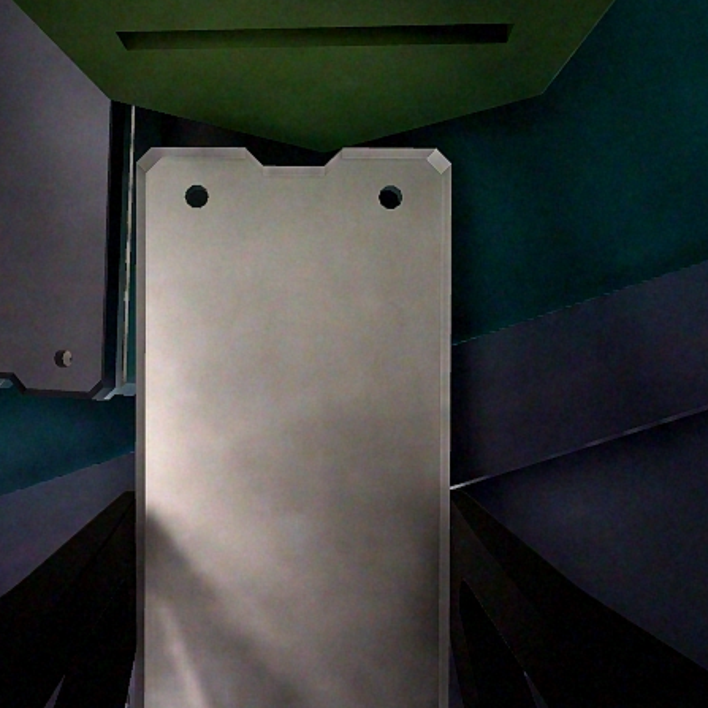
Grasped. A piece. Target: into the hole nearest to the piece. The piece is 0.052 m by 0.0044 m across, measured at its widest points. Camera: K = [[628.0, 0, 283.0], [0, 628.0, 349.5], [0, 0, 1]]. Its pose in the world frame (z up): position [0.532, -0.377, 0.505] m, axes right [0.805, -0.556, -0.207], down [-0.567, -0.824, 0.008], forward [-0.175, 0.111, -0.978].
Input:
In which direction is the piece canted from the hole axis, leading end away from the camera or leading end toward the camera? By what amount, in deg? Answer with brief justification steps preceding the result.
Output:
If it were straight, the piece would be seen about 73° from end-on
It's seen about 73° from end-on
Its back end leans 73 - 73 = 0°
Final answer: 0°

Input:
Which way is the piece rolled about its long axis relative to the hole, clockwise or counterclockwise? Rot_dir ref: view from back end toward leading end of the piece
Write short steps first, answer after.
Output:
Across its leading end, its midline runs from [145, 149] to [442, 150]
Matched to the hole, that would run from [149, 154] to [445, 145]
So it's rolled about 6° clockwise
Final answer: clockwise

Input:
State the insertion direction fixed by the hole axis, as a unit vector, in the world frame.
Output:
[0.59, 0.81, 0.00]

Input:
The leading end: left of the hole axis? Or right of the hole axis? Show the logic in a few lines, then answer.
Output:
Leading end at [293, 150], hole at [309, 37]
Gap along the axis ≈ 9.3 mm
Pushed straight in, it lands at [295, 94]
Its miss has a component of 12.4 px left
Scale that way ≈ 6.64 px/mm
Offset = 12.4 / 6.64 = 1.9 mm
Final answer: left

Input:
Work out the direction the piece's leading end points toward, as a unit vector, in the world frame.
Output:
[0.57, 0.82, 0.00]

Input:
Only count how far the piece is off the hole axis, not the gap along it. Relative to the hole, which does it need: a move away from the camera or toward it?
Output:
toward

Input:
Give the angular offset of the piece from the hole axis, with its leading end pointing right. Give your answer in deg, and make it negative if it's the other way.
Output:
-2

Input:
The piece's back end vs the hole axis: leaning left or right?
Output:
right
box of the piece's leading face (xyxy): [140, 145, 444, 154]
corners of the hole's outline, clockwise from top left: [113, 31], [517, 23], [506, 43], [126, 50]
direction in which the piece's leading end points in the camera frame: [0.00, -1.00, -0.01]
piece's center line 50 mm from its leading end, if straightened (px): [284, 449]
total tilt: 2°
